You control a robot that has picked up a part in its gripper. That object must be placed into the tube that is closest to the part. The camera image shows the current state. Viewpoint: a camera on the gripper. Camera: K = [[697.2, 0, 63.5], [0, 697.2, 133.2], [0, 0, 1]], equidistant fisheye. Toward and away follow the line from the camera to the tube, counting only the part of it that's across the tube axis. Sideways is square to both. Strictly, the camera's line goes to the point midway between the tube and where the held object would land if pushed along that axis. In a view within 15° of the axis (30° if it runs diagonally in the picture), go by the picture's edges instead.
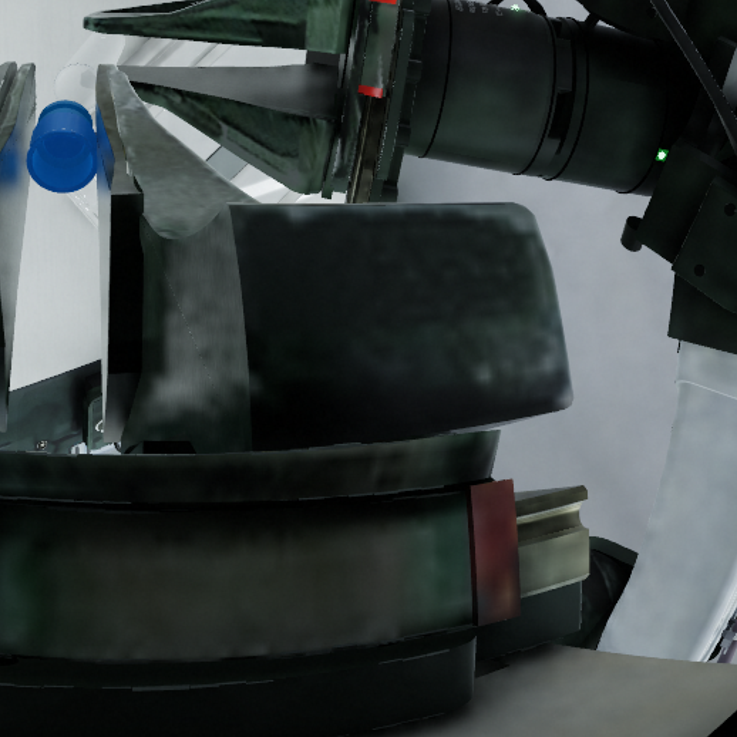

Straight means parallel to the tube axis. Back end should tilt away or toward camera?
toward
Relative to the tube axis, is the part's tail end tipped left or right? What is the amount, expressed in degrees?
11.1 degrees right
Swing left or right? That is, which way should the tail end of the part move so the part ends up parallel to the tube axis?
Left
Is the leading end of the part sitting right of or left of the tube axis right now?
Right
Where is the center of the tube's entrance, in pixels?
(78, 88)
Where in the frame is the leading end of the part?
(65, 122)
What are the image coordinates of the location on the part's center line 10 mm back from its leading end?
(63, 145)
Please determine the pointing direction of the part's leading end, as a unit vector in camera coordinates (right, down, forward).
[0.04, -0.45, 0.89]
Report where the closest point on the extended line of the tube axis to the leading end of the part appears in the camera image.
(57, 121)
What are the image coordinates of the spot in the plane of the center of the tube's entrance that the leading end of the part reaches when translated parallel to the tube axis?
(84, 88)
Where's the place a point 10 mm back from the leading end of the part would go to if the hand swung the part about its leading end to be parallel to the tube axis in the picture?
(56, 136)
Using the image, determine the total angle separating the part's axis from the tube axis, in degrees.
12.2
